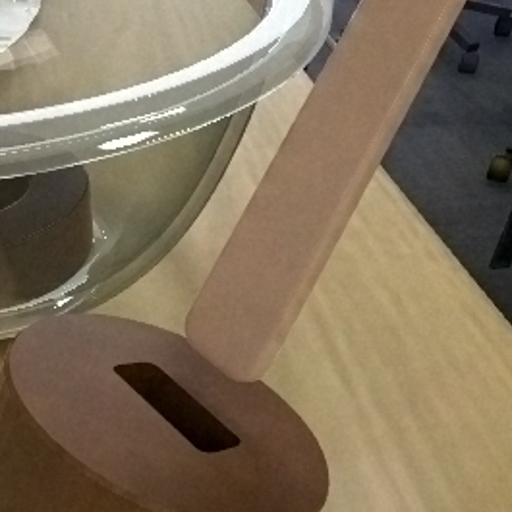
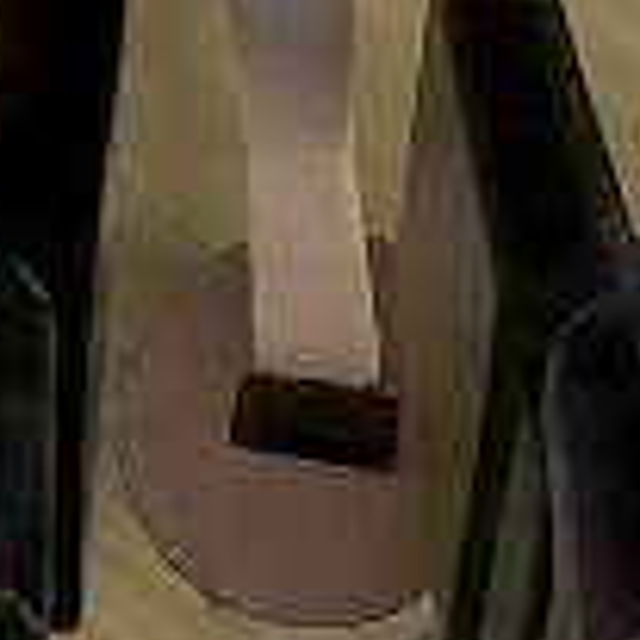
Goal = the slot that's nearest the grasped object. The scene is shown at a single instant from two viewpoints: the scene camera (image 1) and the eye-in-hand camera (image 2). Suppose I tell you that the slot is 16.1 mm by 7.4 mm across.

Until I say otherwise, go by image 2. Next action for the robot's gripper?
Swing the grasped object's rear end 3 deg down in the image, pivoting on its leading end. Move the grasped object 4.5 mm down in the image. Then slide it straight in.
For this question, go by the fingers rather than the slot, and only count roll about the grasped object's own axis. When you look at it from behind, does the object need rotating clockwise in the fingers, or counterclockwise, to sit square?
counterclockwise
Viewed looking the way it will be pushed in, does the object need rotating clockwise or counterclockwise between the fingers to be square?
counterclockwise
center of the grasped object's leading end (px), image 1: (215, 362)
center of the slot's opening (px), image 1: (176, 404)
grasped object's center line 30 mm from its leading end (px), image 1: (355, 106)
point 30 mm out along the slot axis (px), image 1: (302, 146)
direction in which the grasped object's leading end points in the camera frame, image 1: [-0.42, 0.81, 0.41]
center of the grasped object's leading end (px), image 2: (316, 365)
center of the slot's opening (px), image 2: (315, 421)
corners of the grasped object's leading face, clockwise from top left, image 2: (263, 341), (375, 359), (371, 389), (257, 372)
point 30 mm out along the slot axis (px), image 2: (305, 361)
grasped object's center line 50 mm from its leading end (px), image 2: (303, 197)
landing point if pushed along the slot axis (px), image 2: (318, 375)
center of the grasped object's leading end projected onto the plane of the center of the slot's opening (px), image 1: (198, 397)
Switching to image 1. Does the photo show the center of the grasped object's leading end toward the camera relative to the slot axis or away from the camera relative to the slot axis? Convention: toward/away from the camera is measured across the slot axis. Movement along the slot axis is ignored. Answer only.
away
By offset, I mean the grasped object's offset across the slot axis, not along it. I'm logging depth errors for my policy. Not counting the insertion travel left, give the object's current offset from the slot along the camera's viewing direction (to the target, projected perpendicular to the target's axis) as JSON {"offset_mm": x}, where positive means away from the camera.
{"offset_mm": 4.1}
